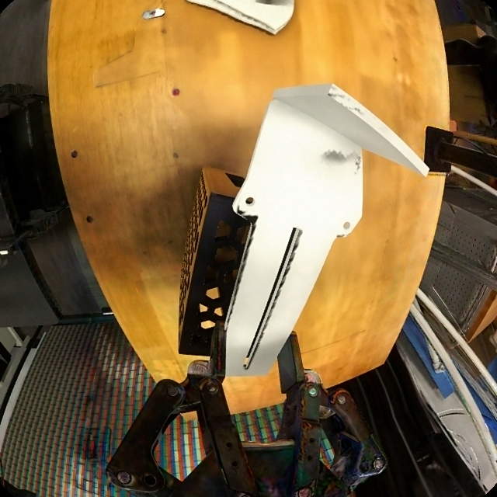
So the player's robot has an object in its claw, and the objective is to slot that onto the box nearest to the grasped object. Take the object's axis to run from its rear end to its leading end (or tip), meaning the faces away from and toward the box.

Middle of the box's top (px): (244, 299)
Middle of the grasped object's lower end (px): (270, 281)
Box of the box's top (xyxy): [177, 193, 329, 358]
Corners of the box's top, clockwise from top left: (209, 193), (329, 223), (265, 358), (177, 355)
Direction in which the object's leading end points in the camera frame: [-0.14, -0.45, 0.88]
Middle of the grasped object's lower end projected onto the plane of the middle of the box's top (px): (257, 256)

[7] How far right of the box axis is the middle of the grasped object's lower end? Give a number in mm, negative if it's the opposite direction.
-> 18.1

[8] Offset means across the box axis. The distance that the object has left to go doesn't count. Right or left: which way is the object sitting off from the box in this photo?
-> right

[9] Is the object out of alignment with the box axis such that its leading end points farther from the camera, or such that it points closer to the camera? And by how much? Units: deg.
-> 1° farther

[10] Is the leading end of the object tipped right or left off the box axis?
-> Right

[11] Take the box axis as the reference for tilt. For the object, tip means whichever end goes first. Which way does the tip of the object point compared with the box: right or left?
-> Right

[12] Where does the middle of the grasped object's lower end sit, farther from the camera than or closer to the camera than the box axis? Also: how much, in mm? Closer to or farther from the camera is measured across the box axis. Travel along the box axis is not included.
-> 29.7 mm closer

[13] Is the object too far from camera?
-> No
